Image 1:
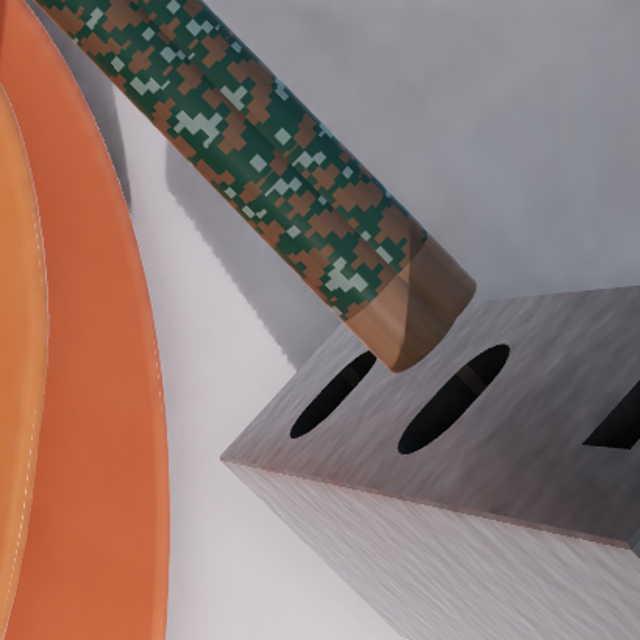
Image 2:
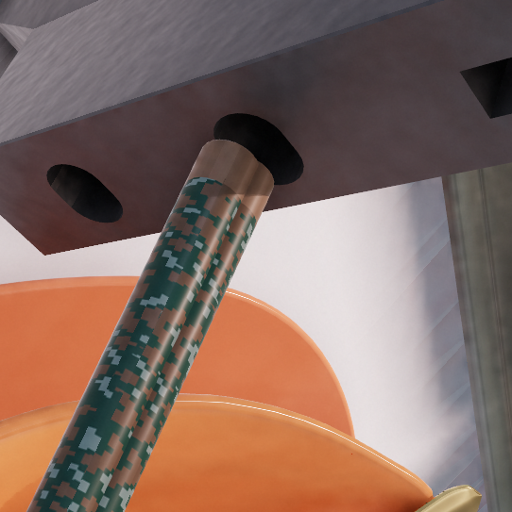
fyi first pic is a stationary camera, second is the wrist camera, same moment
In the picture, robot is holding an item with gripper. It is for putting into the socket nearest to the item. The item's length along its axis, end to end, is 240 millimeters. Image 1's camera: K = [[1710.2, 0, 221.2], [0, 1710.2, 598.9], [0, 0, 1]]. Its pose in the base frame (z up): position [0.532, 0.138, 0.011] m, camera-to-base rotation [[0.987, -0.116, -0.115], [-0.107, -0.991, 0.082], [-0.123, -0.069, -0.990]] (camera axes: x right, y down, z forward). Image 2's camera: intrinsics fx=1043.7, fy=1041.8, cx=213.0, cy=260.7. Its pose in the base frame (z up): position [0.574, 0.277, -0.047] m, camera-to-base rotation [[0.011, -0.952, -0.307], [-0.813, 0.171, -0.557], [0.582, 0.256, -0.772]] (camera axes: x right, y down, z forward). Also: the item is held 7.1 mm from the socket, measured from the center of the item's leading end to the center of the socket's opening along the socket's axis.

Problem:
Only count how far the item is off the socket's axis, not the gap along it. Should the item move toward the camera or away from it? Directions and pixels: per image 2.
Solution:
away
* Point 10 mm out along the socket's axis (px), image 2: x=237, y=195
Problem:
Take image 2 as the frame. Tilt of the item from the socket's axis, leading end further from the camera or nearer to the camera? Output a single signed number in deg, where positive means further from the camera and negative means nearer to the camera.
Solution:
-1
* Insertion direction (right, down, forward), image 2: [0.36, -0.78, 0.52]
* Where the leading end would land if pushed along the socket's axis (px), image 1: x=480, y=375
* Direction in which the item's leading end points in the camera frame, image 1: [0.71, 0.66, 0.25]
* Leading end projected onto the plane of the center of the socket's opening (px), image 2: x=254, y=133
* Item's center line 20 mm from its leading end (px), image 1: x=310, y=199
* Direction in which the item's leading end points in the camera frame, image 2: [0.36, -0.78, 0.51]
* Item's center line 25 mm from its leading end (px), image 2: x=179, y=292
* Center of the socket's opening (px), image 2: x=258, y=150
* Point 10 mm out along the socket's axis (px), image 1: x=392, y=335
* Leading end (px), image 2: x=239, y=165
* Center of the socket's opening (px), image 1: x=453, y=399
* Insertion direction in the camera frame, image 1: [0.70, 0.66, 0.26]
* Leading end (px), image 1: x=437, y=330
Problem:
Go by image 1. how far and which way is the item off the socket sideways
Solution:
3.9 mm right
